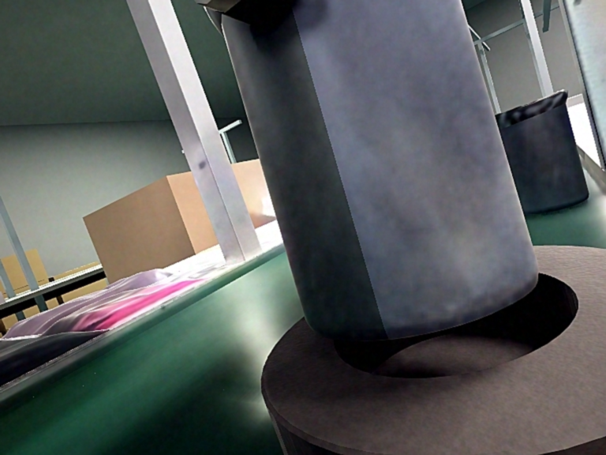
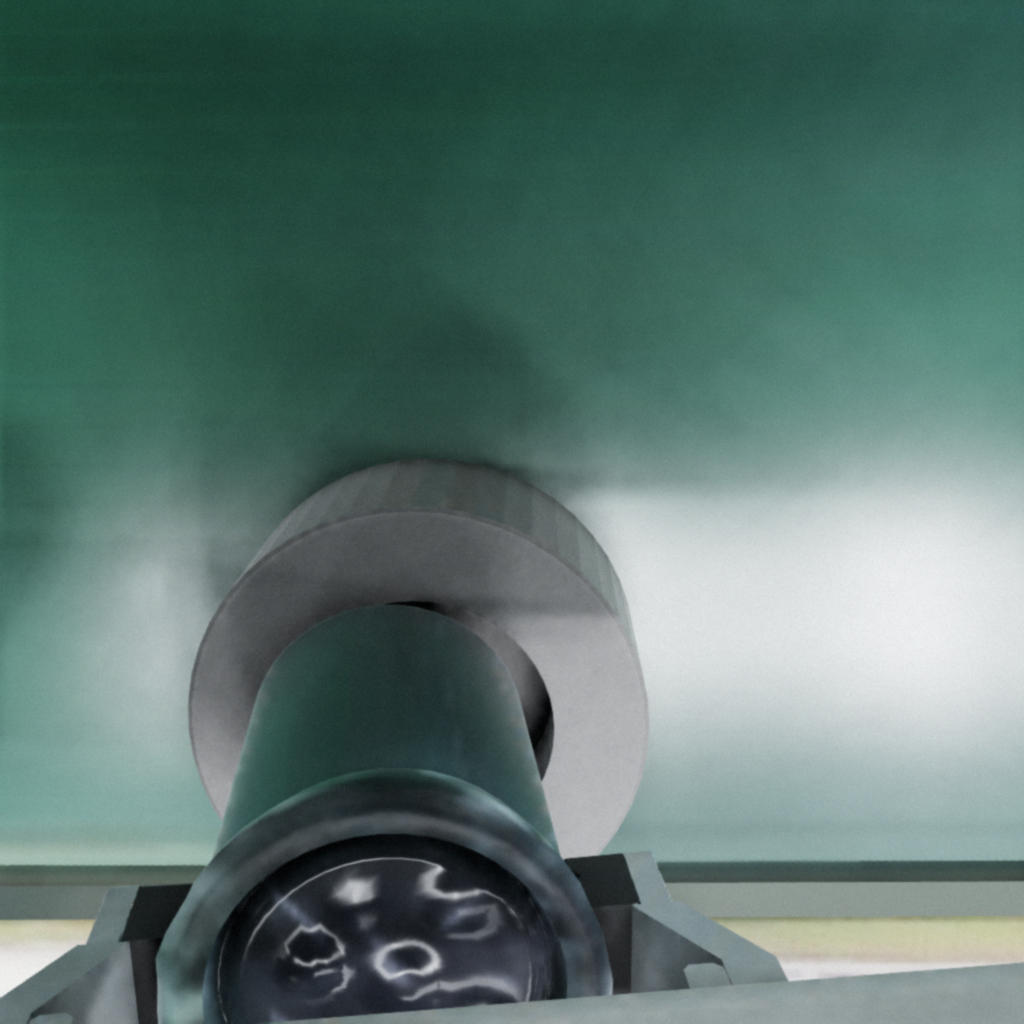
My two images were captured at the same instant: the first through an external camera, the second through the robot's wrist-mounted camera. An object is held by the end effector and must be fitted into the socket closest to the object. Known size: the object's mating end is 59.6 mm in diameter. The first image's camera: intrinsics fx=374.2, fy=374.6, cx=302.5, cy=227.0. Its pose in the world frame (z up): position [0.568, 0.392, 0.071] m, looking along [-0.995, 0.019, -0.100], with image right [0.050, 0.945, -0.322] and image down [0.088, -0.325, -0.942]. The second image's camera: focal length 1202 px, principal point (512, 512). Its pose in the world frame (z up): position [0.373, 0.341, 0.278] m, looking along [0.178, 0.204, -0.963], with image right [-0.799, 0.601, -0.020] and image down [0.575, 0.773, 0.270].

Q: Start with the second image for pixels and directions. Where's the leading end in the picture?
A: (388, 725)

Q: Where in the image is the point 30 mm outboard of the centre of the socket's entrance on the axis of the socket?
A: (403, 794)

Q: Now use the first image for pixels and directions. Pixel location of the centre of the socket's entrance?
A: (441, 311)

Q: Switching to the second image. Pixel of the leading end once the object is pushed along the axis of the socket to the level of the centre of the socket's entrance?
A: (391, 714)

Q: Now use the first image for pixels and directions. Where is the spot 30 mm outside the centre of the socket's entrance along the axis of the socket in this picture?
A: (409, 209)

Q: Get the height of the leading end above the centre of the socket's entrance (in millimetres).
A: 6.1 mm

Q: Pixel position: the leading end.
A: (415, 301)

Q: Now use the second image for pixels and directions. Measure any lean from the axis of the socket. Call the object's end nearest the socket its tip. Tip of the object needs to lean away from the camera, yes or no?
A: No

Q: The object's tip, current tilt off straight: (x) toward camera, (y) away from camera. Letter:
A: y

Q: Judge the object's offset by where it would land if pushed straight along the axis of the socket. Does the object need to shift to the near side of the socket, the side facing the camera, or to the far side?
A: far

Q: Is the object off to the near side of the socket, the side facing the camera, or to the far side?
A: near

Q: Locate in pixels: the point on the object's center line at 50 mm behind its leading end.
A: (388, 839)

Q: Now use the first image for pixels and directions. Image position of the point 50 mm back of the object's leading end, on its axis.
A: (364, 123)

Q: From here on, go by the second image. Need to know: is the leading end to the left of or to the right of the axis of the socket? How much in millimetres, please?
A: Left, 6.6 mm

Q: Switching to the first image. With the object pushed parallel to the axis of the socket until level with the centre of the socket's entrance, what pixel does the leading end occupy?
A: (422, 322)

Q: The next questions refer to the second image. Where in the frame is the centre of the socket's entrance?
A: (417, 729)

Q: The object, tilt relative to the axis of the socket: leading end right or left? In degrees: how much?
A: Left, 6°
